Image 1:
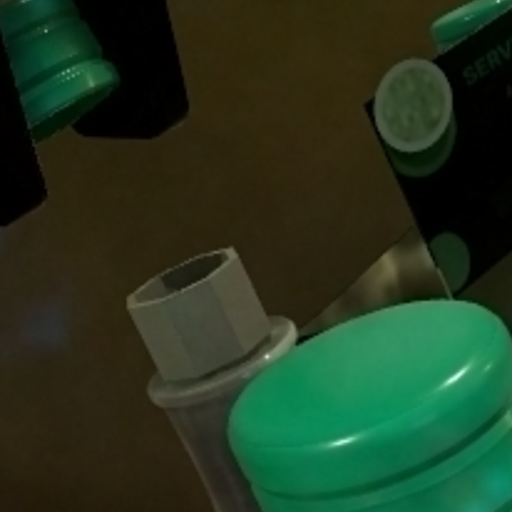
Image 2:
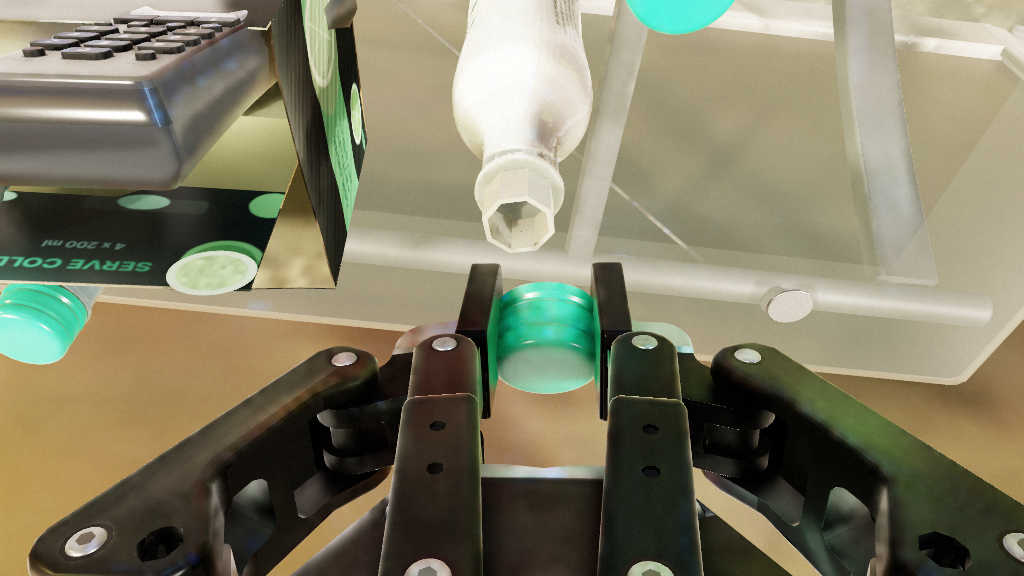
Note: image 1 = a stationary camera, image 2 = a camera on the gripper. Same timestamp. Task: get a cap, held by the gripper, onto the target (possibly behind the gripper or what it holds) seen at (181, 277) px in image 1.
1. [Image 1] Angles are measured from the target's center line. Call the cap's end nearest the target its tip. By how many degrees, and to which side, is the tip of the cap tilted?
5° to the right
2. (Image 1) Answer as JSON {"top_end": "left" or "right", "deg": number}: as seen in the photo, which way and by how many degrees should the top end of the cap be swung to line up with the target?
{"top_end": "right", "deg": 5}
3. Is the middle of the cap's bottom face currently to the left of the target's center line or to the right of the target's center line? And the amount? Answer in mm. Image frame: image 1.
7.8 mm left
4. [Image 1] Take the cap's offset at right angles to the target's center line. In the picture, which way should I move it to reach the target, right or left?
right
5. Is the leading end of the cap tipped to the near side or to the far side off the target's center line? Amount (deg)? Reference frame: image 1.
8 deg to the near side
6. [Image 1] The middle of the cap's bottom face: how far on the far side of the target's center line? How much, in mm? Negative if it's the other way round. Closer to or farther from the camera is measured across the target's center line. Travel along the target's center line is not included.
-1.7
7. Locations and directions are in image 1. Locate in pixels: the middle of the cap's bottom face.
(50, 126)
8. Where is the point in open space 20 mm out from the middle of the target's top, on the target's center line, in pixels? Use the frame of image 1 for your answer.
(125, 163)
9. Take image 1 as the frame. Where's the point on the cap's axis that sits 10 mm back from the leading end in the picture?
(14, 68)
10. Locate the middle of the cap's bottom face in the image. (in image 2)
(546, 311)
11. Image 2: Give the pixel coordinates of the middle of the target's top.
(518, 225)
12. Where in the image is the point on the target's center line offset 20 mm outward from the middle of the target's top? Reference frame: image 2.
(516, 275)
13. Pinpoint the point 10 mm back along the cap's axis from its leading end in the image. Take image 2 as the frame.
(546, 346)
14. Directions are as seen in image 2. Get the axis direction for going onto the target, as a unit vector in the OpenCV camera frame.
[0.02, -0.69, 0.72]
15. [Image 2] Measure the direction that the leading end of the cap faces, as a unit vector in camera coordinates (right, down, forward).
[0.03, -0.80, 0.60]
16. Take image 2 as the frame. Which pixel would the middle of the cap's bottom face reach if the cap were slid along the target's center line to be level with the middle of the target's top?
(544, 234)
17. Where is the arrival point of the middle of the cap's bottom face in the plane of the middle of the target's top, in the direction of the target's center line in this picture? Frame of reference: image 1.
(138, 301)
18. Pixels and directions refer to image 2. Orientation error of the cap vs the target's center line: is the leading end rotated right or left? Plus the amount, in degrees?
0 deg
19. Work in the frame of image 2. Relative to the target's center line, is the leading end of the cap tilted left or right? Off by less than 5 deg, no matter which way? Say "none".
none
